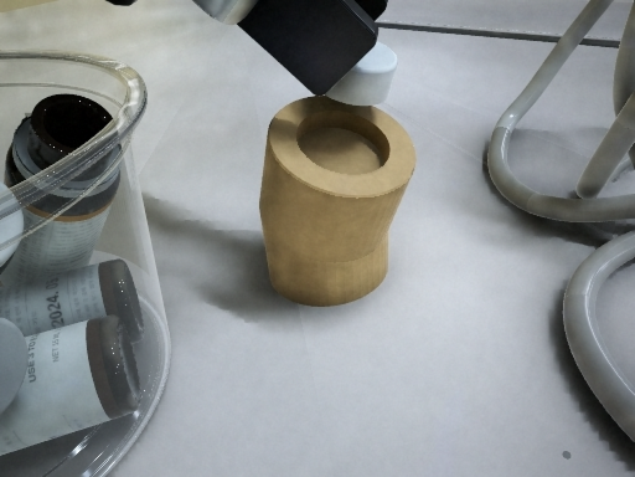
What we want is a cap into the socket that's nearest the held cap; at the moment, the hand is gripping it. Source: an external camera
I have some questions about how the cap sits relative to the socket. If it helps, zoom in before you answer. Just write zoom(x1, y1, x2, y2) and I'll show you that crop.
zoom(230, 20, 440, 230)
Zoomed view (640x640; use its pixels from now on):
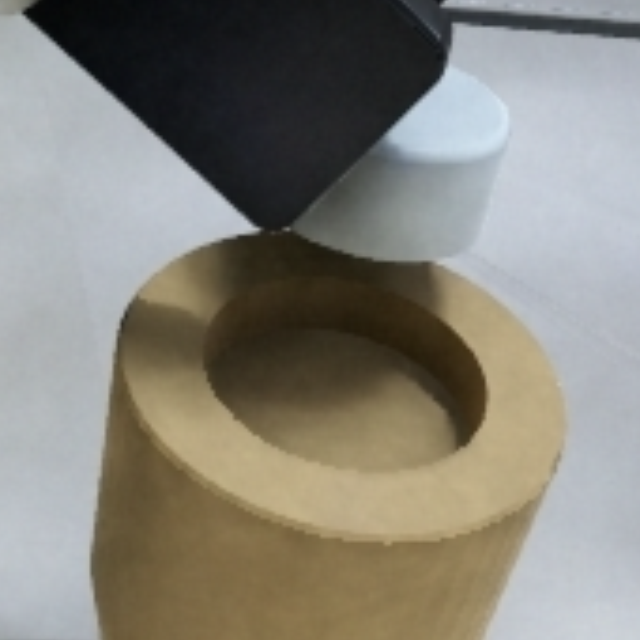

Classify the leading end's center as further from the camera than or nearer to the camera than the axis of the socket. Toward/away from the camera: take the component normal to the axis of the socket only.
Further

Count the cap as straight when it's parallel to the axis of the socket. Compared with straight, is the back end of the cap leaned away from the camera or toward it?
Away from the camera

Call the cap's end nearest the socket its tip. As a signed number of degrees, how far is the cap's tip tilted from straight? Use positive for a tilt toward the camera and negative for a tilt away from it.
+6°

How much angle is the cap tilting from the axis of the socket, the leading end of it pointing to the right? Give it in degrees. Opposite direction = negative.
+1
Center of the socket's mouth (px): (346, 369)
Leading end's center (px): (368, 199)
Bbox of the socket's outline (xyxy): [202, 277, 487, 472]
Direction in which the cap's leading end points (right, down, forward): [-0.17, 0.71, 0.69]
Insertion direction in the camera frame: [-0.17, 0.62, 0.76]
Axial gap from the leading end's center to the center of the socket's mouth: 8 mm
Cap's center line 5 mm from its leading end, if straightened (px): (380, 151)
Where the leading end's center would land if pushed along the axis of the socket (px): (349, 272)
